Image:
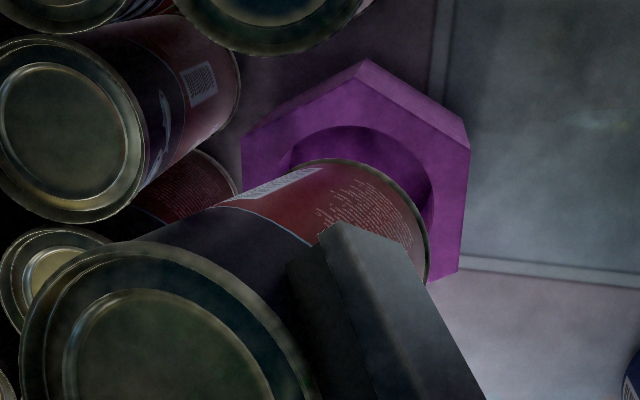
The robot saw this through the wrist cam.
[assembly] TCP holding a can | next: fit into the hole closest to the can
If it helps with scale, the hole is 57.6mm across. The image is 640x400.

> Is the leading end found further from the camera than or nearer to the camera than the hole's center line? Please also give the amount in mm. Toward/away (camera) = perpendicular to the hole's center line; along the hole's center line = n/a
further, 0.4 mm
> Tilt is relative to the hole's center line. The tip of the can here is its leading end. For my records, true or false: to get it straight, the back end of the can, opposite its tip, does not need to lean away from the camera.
False
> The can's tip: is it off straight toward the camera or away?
Away, by 5°.
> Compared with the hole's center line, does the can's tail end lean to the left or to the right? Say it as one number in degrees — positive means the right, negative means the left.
-13
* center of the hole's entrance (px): (350, 206)
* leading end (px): (337, 249)
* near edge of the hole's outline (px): (373, 129)
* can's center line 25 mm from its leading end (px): (306, 278)
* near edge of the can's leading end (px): (365, 163)
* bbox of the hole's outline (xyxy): [269, 126, 434, 279]
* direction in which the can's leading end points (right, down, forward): [0.35, -0.21, 0.91]
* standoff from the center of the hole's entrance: 32.9 mm
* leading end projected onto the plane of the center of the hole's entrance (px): (350, 207)
